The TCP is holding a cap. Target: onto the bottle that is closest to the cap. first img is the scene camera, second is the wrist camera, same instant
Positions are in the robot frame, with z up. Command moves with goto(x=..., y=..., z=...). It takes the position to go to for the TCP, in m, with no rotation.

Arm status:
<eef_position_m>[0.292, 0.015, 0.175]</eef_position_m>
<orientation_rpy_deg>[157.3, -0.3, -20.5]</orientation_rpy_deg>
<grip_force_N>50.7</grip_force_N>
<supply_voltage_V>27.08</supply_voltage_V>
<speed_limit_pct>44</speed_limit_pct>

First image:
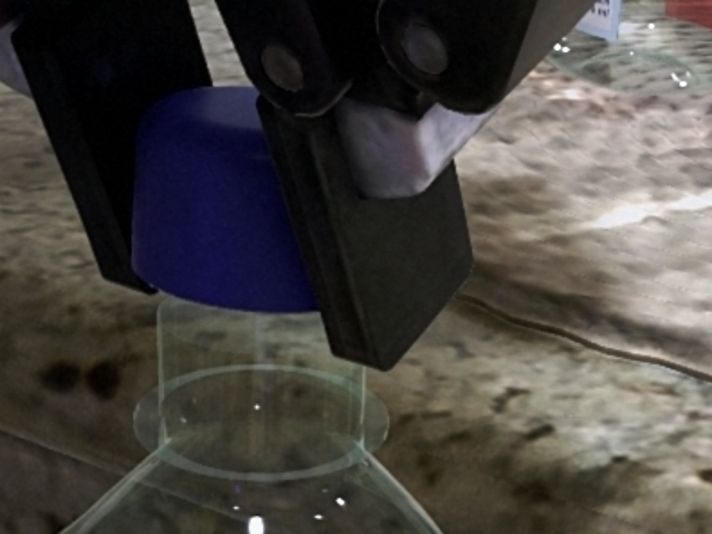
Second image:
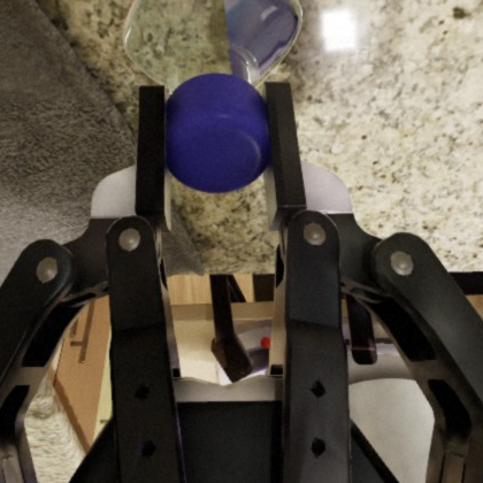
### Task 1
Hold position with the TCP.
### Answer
goto(x=0.292, y=0.015, z=0.175)
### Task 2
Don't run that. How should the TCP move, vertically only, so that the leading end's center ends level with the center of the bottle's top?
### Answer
goto(x=0.292, y=0.015, z=0.170)
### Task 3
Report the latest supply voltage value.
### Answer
27.08 V
